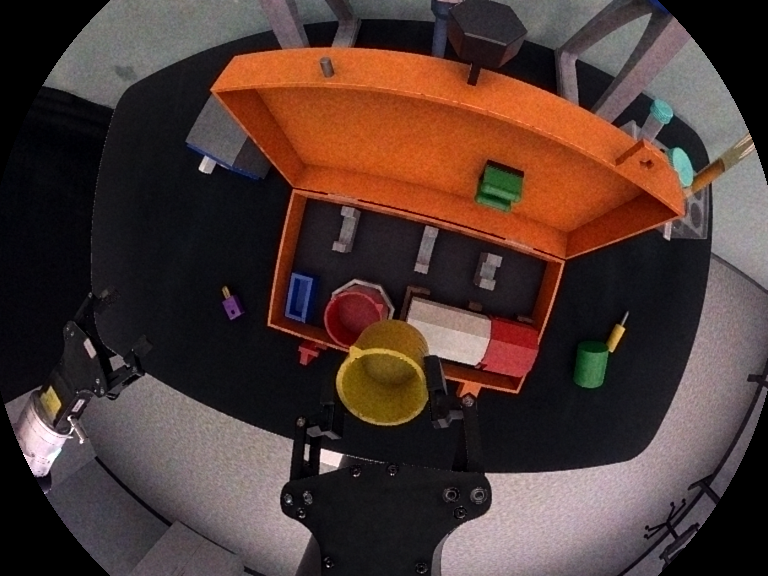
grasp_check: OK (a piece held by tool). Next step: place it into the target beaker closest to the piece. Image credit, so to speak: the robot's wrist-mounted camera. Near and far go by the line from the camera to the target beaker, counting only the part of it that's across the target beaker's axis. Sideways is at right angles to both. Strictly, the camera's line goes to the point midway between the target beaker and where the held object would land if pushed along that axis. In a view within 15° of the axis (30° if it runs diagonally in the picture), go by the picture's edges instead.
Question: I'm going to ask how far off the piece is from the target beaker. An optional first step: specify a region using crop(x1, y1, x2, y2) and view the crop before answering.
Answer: crop(270, 210, 540, 480)
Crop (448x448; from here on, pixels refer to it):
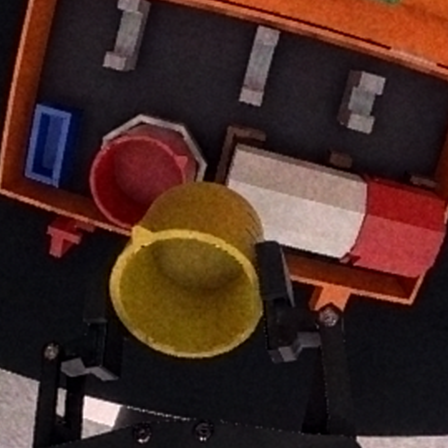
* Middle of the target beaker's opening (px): (137, 184)
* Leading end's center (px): (202, 238)
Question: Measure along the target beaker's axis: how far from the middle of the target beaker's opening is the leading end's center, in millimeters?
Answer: Can't tell exactly at this size: roughly 63 to 89 mm. A closer look would help.
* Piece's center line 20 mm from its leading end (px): (195, 263)
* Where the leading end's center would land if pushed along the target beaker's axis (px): (215, 188)
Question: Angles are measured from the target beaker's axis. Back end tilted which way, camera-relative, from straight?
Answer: Away from the camera.
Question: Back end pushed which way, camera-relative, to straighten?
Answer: Toward the camera.
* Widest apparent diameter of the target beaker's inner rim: 91 px
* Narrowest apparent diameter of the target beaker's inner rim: 84 px
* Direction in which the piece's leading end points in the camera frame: [0.15, -0.22, 0.96]
